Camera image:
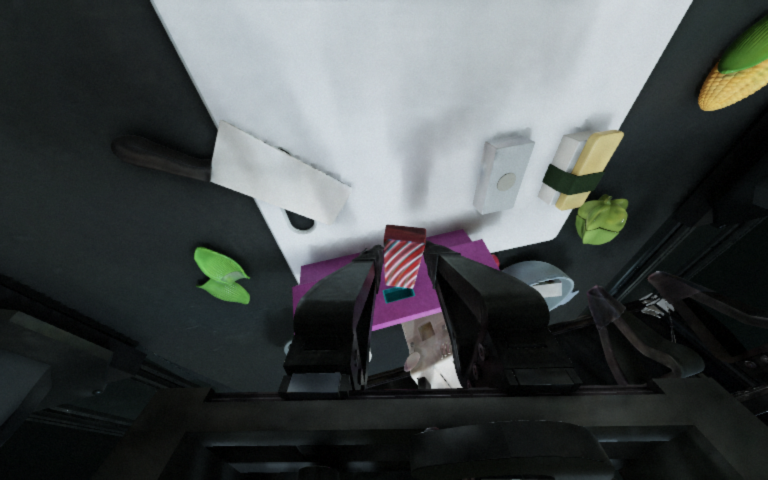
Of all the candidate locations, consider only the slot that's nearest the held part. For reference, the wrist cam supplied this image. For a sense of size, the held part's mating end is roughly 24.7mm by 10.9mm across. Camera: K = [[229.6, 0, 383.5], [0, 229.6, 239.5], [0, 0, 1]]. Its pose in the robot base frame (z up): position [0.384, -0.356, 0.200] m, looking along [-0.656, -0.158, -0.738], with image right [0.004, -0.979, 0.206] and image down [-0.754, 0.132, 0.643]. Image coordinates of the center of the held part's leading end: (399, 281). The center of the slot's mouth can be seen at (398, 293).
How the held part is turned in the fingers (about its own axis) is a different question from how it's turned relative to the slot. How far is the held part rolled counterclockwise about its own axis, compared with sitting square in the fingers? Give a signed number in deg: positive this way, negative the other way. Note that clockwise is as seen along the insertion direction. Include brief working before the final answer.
Across its leading end, its midline runs from (385, 279) to (413, 282)
Square in the fingers, that would run from (385, 281) to (413, 280)
So it's rolled about 9° clockwise
=> -9

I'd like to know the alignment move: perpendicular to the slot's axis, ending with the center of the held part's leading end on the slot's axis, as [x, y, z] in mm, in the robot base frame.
[-1.6, 1.7, 4.6]

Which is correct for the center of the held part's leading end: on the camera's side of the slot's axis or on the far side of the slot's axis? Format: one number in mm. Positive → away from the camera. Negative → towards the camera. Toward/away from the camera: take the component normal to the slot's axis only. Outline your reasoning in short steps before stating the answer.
Leading end at (399, 281), slot at (398, 293)
Gap along the axis ≈ 16.5 mm
Pushed straight in, it lands at (399, 287)
Its miss has a component of 5.4 px away from the camera
Scale that way ≈ 1.05 px/mm
Offset = 5.4 / 1.05 = 5.1 mm
=> 5.1

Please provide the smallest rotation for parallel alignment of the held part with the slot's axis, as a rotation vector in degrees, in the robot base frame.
[0, 0, 1]

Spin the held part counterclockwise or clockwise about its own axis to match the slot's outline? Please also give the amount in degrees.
22° counterclockwise

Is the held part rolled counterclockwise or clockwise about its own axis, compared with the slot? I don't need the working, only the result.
Clockwise

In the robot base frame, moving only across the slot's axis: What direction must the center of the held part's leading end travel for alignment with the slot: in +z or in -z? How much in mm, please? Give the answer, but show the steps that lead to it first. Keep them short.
Move right ≈ -0.3 mm, along [0.02, -0.96, 0.29]
Move away from the camera ≈ -5.1 mm, along [0.31, -0.27, -0.91]
z: -0.3 × 0.29 + -5.1 × -0.91 = 4.6 mm
=> 4.6 mm +z

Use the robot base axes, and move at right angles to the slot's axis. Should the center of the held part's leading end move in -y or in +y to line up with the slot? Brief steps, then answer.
Move right ≈ -0.3 mm, along [0.02, -0.96, 0.29]
Move away from the camera ≈ -5.1 mm, along [0.31, -0.27, -0.91]
y: -0.3 × -0.96 + -5.1 × -0.27 = 1.7 mm
=> +y

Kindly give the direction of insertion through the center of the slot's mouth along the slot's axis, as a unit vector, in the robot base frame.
[-0.95, -0.11, -0.29]

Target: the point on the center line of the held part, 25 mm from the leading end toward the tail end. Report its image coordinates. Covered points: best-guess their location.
(401, 269)

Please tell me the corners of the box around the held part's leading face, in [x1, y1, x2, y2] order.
[384, 273, 414, 288]

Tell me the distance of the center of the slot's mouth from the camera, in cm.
21.7 cm

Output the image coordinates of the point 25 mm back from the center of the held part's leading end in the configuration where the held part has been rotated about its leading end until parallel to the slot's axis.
(400, 269)
